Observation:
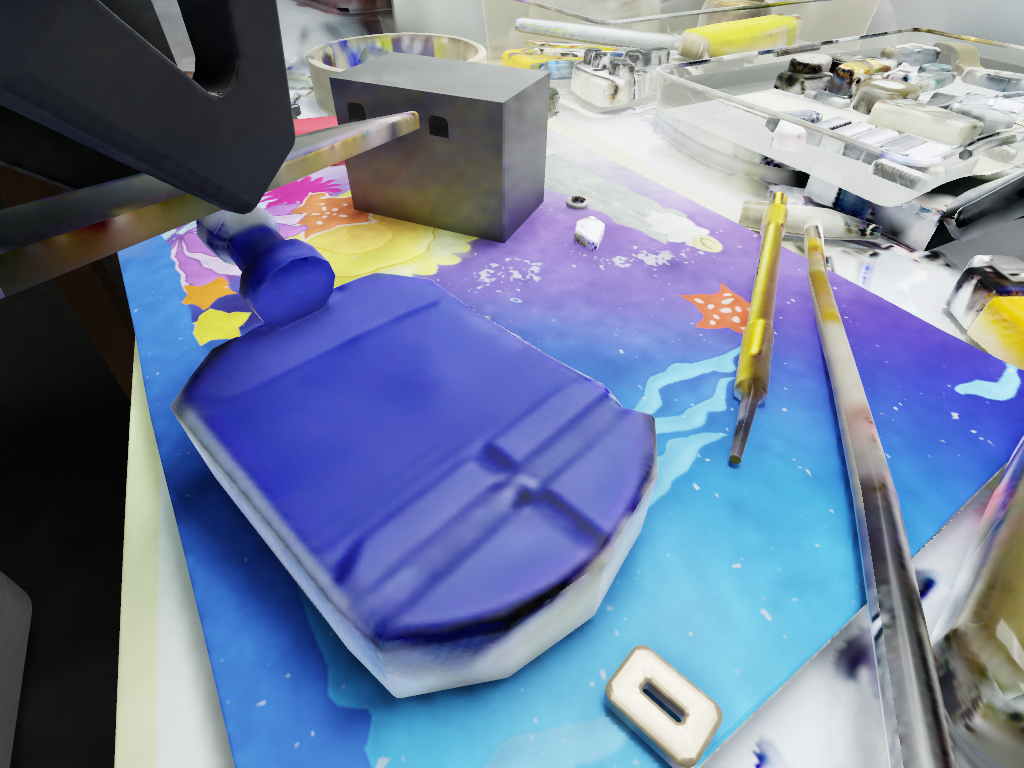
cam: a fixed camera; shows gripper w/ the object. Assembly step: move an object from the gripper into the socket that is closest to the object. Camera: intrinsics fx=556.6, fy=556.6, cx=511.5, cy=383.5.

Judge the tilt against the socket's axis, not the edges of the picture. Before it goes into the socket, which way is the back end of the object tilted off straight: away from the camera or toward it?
The back end is tilted 10° toward the camera.
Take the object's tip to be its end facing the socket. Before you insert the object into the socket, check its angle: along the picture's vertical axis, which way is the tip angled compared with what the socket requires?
Down
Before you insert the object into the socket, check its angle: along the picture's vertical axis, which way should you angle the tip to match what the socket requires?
Up
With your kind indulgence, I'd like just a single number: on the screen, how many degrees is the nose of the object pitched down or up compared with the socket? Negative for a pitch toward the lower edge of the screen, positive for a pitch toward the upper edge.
-5°
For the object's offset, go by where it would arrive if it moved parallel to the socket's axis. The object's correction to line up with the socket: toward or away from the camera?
Away
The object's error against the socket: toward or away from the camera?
Toward
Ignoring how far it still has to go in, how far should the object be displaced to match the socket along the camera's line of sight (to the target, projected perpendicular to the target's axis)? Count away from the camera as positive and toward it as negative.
+3.1 mm
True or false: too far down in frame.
False
